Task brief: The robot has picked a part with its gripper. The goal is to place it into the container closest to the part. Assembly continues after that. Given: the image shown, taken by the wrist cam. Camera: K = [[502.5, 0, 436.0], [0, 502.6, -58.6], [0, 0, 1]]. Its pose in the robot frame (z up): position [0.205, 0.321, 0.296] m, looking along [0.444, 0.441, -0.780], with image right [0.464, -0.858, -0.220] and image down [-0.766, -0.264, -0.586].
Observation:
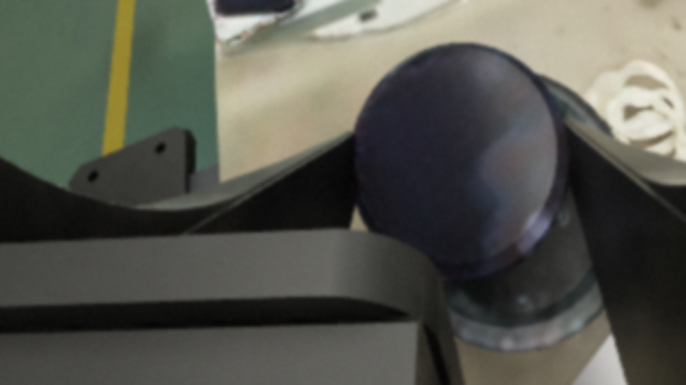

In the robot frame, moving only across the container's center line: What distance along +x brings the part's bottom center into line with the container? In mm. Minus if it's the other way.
-1.9

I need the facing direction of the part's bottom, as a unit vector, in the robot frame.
[0.02, 0.00, -1.00]

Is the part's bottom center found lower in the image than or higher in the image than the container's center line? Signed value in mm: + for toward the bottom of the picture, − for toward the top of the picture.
-7.1

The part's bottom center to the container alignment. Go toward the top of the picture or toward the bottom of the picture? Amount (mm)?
7.1 mm down

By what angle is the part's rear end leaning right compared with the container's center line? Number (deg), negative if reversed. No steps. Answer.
0

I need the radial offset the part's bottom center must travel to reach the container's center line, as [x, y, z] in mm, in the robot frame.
[-1.9, -11.4, 0.0]

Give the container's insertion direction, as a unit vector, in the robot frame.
[0.00, 0.00, -1.00]

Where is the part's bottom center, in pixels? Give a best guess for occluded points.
[461, 155]

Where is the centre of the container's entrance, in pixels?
[499, 188]

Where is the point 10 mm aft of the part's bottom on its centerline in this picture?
[454, 146]

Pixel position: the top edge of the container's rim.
[492, 81]

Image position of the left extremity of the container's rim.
[393, 192]

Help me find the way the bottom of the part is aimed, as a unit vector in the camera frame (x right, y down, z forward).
[0.23, 0.57, 0.79]

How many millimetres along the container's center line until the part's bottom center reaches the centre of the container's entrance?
Hard to tell when looking along the axis: about 2 to 19 mm. A side view would help.

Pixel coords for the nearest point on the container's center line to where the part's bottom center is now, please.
[495, 181]

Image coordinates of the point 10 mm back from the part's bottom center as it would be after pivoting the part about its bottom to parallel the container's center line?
[454, 145]

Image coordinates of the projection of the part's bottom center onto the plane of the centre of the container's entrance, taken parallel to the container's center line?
[467, 163]
